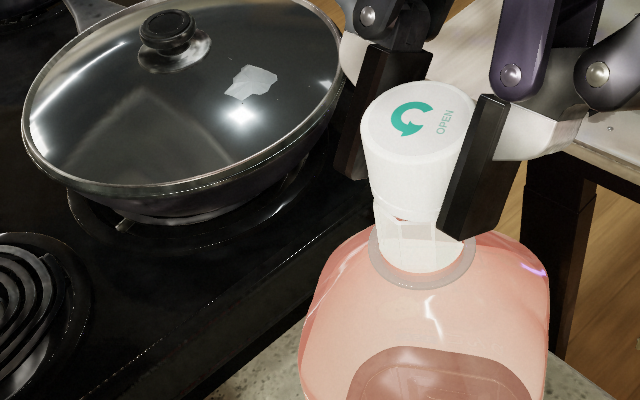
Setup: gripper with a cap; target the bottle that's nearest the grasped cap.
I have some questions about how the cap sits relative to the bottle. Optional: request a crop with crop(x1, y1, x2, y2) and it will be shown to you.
crop(320, 90, 510, 280)
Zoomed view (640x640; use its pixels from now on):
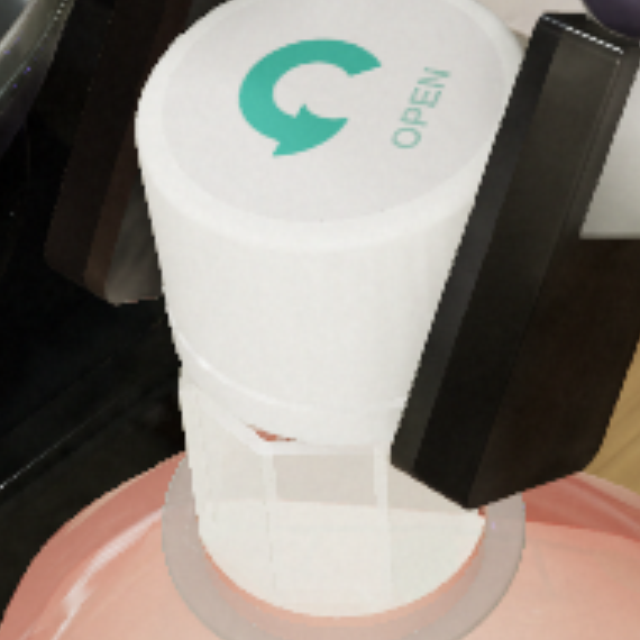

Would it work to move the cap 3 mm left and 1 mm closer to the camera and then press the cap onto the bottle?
Not yet. Tilt the cap's rear end 2.4° right and 3.2° farther from the camera, pivoting on its leading end. Then make that move, and guide it straight on.
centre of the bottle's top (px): (327, 344)
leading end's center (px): (356, 295)
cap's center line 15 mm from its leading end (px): (341, 169)
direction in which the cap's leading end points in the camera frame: [0.20, 0.63, 0.75]
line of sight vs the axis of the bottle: 43.4°
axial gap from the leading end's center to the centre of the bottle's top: 4 mm
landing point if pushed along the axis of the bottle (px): (358, 330)
